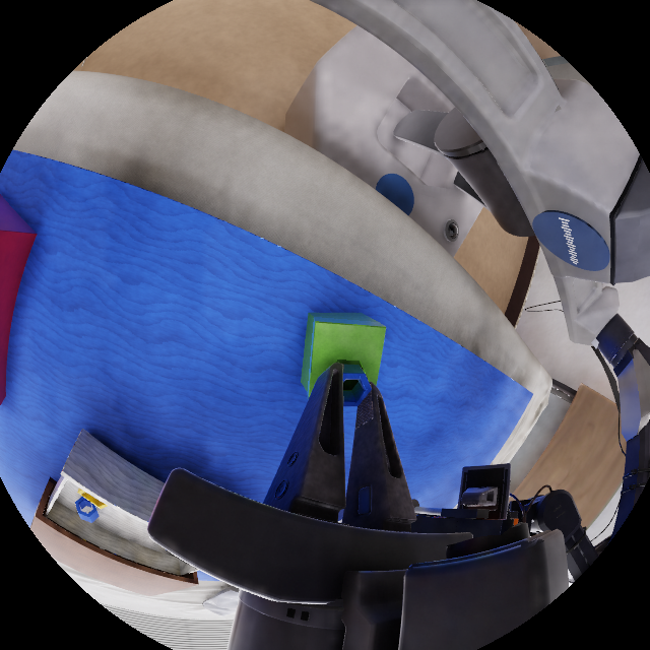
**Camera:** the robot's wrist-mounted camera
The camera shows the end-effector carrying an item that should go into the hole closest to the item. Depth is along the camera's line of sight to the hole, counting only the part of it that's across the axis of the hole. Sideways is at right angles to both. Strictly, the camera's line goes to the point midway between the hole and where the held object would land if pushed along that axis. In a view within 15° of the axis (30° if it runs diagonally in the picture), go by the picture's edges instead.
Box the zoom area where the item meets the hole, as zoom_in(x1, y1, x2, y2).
zoom_in(300, 320, 410, 430)
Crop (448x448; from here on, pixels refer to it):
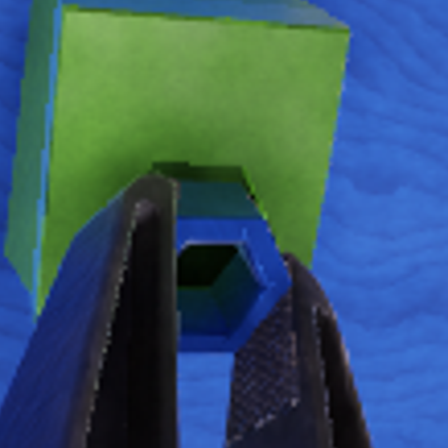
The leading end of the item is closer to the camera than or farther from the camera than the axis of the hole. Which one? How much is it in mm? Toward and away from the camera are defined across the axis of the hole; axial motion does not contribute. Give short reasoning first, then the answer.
Leading end at (188, 247), hole at (190, 238)
Gap along the axis ≈ 2.1 mm
Pushed straight in, it lands at (186, 241)
Its miss has a component of 0.6 px farther from the camera
Scale that way ≈ 6.41 px/mm
Offset = 0.6 / 6.41 = 0.1 mm
=> farther, 0.1 mm
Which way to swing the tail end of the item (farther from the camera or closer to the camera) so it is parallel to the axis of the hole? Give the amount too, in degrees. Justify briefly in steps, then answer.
If it were straight, the item would be seen about 27° from end-on
It's seen about 30° from end-on
Its tail end leans 30 - 27 = 3° farther from the camera, so its leading end points closer to the camera
=> closer, 3 degrees
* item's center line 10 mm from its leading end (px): (206, 281)
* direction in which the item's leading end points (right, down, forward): [-0.15, -0.24, 0.96]
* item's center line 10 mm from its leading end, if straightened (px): (202, 280)
